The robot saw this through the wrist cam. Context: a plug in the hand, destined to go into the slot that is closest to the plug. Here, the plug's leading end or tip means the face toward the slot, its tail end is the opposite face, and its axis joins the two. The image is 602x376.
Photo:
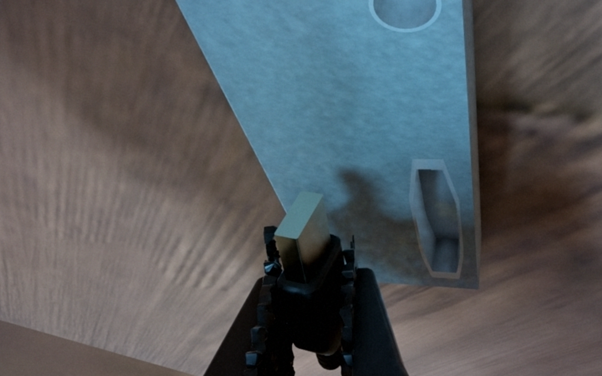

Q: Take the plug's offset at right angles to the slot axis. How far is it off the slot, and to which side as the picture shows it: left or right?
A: 20.9 mm to the left
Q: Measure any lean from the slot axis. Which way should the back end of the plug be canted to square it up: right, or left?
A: It should be canted right.
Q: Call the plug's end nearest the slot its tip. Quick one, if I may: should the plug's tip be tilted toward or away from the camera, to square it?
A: Toward
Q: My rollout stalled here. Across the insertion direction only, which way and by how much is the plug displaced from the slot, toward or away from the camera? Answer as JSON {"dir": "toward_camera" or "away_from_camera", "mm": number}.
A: {"dir": "toward_camera", "mm": 1.7}
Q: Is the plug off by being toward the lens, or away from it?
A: Toward the lens, 1.7 mm.
